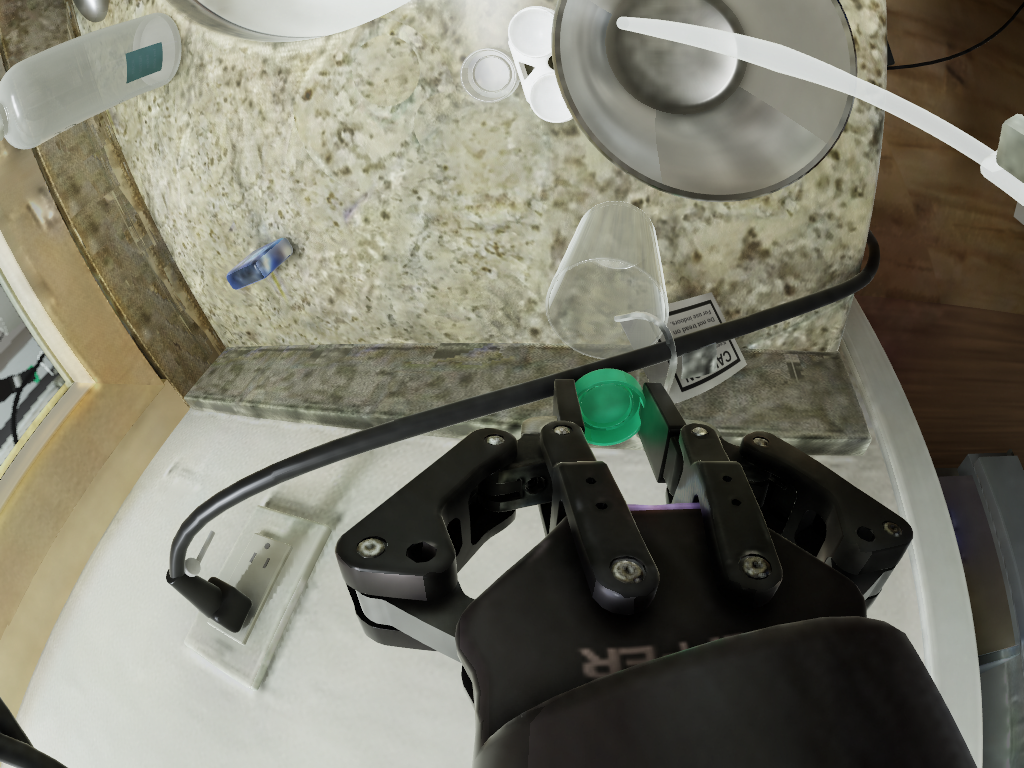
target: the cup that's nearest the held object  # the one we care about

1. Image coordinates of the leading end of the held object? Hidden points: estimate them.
[605, 400]
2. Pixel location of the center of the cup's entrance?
[606, 312]
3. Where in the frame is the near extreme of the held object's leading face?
[608, 367]
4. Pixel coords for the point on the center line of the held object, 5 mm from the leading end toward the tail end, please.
[606, 408]
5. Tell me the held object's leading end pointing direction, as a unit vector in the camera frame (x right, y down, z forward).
[0.05, -0.54, 0.84]
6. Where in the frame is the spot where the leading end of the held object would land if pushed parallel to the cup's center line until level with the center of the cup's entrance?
[612, 344]
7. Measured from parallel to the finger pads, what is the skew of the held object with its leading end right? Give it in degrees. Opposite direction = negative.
+0.2
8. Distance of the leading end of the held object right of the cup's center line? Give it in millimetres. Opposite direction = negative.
+4
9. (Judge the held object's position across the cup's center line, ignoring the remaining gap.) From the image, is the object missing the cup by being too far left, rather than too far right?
No
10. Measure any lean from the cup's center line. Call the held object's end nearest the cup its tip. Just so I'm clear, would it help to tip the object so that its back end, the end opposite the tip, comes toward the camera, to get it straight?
No
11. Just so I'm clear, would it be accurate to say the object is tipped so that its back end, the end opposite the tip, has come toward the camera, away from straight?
Yes
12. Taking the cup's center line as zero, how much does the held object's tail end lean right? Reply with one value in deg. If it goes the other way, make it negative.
+11.6
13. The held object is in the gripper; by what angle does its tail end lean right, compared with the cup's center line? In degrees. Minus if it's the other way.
+11.6
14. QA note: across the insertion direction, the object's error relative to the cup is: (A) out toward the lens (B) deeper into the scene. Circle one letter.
B
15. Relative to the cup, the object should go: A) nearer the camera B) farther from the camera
A
